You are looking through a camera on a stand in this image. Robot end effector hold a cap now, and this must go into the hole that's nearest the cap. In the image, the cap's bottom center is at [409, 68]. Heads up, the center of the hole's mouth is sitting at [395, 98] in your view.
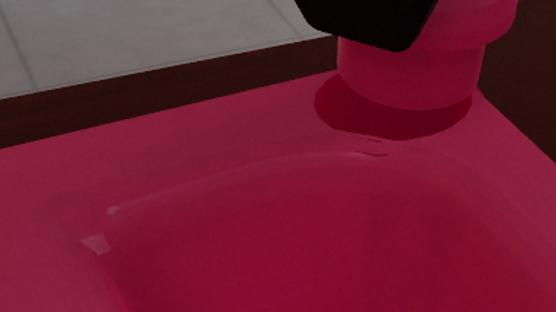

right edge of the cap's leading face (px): [478, 73]
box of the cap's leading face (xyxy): [337, 30, 478, 110]
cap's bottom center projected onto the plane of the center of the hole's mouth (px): [410, 83]
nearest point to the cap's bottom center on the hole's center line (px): [394, 83]
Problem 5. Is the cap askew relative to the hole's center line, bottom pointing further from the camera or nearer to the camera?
further
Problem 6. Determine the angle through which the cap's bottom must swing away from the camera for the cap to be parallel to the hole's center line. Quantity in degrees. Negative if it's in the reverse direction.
-5.0
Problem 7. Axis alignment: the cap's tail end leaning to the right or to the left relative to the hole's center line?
right
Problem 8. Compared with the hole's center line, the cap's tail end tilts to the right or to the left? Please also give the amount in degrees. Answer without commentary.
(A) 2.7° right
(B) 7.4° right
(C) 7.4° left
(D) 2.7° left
B
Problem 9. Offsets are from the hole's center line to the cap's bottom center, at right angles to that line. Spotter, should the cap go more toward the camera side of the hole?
Yes
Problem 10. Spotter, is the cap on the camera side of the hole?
No
